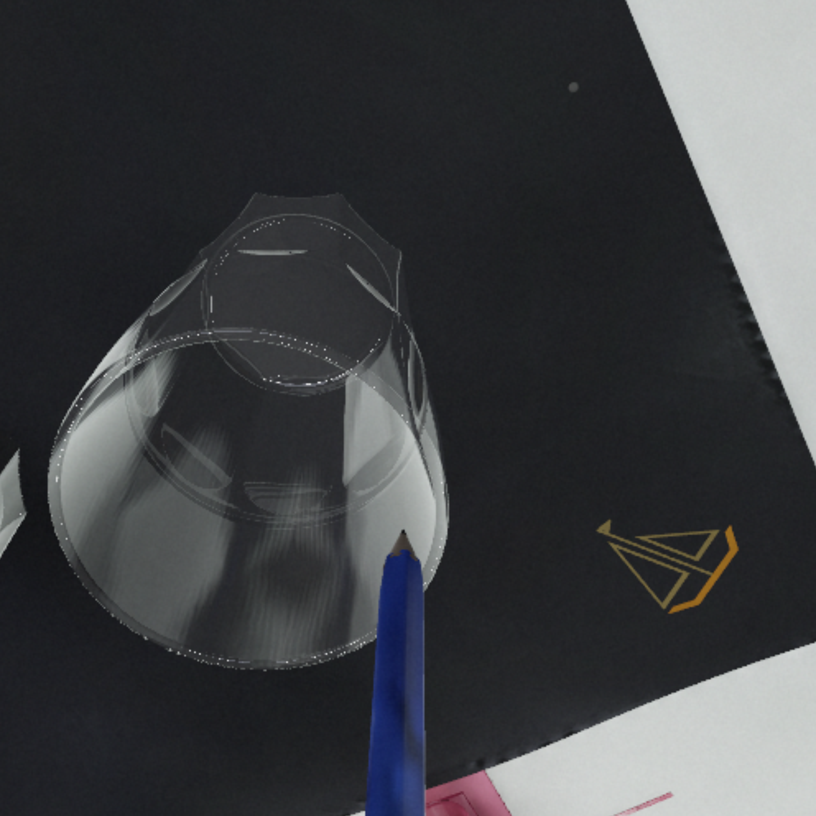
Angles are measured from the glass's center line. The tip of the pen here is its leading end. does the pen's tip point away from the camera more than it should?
yes
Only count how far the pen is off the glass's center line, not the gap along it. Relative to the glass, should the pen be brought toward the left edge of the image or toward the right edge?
It should be brought toward the left edge.
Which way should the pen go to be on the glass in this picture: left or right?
left
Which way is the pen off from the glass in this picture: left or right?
right
